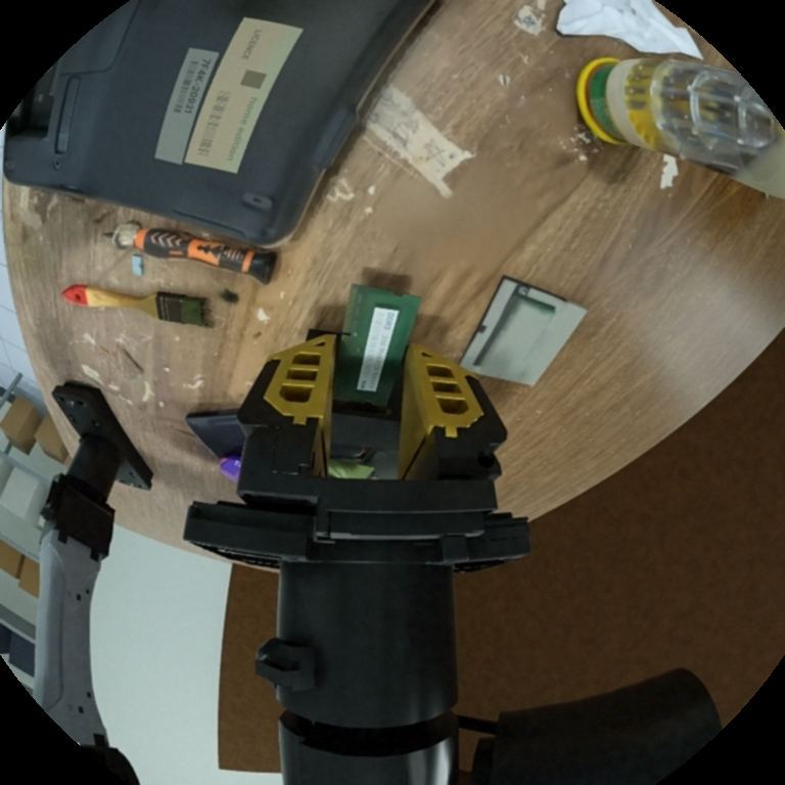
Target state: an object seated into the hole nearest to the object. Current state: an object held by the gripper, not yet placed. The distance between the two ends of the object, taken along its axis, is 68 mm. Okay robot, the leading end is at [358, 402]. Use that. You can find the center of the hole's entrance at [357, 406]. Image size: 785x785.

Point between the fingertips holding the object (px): [371, 348]
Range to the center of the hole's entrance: 17.8 cm
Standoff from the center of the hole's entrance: 2.0 mm
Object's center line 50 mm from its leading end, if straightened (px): [379, 328]
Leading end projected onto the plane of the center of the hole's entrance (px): [358, 404]

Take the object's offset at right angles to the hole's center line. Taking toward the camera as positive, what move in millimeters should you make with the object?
1.7 mm

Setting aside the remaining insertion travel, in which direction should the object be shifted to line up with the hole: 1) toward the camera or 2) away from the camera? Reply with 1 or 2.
1

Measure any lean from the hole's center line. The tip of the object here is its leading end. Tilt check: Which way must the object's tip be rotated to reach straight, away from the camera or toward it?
The tip must be rotated 2° away from the camera.

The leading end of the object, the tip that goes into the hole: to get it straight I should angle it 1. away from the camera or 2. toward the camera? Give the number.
1
